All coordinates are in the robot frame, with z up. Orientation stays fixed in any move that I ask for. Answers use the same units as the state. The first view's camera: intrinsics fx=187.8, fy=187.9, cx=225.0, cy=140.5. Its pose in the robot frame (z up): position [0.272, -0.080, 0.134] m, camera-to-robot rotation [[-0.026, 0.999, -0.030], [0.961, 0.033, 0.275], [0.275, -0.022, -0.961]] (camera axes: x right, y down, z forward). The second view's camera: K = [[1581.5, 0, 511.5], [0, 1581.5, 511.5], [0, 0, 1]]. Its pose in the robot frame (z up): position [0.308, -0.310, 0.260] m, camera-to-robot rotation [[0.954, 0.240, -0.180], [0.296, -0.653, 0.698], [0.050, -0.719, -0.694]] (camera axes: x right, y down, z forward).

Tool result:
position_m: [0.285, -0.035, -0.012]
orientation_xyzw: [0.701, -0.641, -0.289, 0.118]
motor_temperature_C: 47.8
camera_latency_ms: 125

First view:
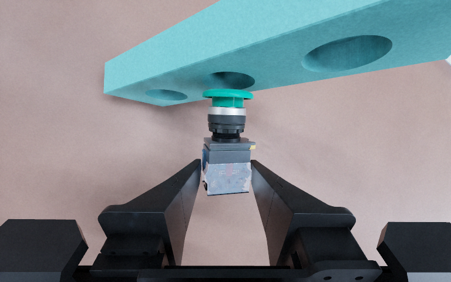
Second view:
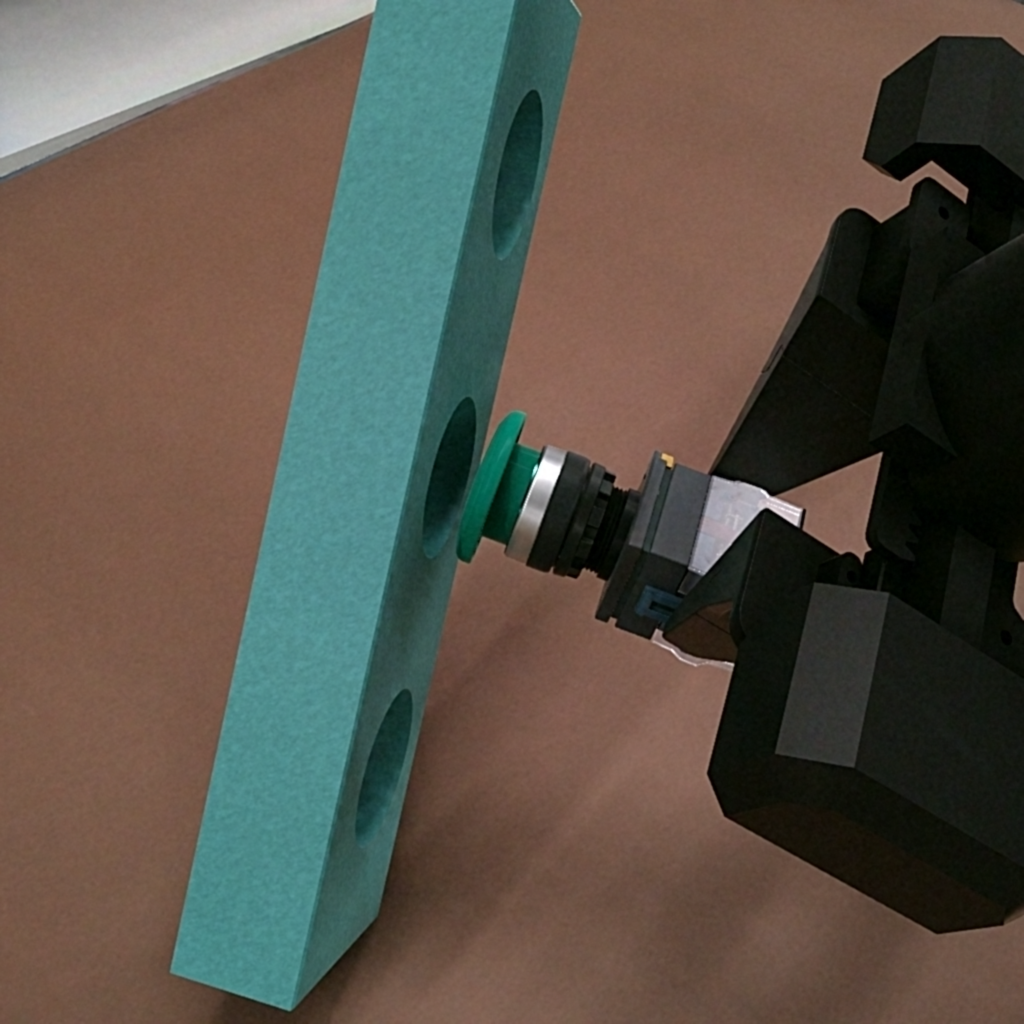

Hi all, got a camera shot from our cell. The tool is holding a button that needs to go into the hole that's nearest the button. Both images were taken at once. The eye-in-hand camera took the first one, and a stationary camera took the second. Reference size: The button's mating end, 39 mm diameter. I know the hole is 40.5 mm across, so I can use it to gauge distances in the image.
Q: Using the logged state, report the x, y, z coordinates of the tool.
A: [0.285, -0.035, -0.012]
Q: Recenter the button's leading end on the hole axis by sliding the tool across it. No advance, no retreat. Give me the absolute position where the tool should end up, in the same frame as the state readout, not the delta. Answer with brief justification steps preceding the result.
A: Now at [0.285, -0.035, -0.012]
Move by [0.000, 0.001, -0.002]
x: 0.285 + 0.000 = 0.285
y: -0.035 + 0.001 = -0.034
z: -0.012 - 0.002 = -0.014
Final answer: [0.285, -0.034, -0.014]
